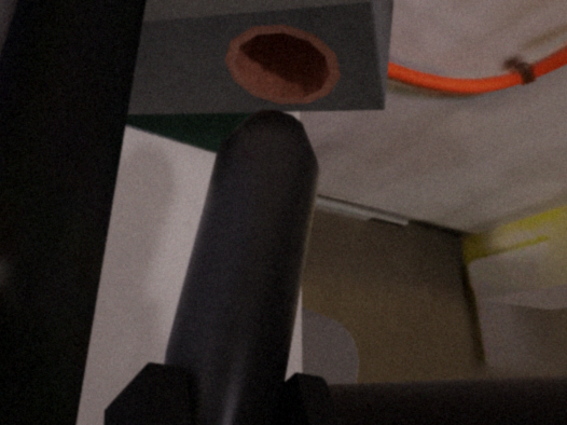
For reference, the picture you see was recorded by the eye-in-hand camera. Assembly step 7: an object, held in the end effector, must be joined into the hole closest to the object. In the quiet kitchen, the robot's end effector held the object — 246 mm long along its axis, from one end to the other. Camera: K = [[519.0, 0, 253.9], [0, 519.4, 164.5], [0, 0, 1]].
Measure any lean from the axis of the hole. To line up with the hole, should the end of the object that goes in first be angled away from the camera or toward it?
away

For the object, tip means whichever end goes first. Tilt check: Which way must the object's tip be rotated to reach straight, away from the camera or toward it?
The tip must be rotated 2° away from the camera.

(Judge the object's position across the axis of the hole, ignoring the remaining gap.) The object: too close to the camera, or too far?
Too close

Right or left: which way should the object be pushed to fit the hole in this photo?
It should be pushed to the left.

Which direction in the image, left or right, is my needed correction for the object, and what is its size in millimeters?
Left, 2 mm
